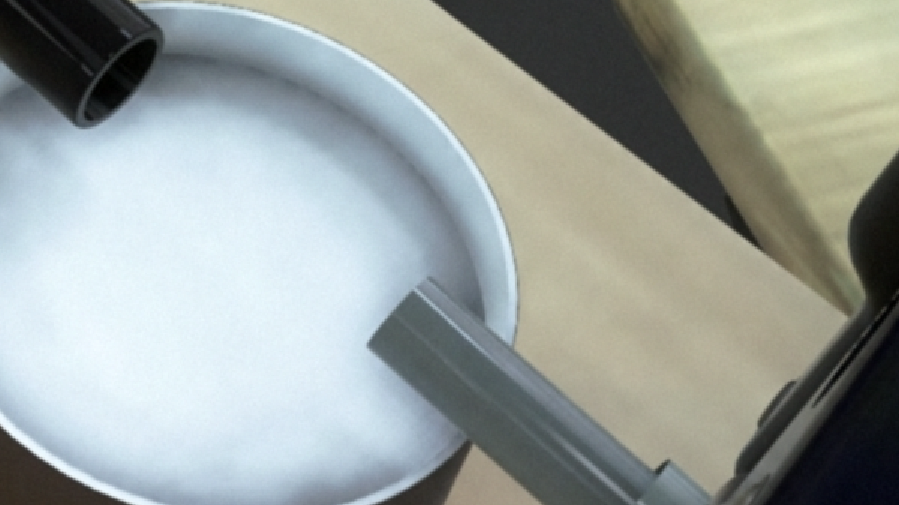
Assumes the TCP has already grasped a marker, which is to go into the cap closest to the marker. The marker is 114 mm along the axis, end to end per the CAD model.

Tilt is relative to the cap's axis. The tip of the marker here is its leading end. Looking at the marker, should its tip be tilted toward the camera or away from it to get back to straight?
away
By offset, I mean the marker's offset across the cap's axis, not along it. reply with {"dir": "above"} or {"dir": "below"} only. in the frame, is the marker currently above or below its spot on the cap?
{"dir": "above"}
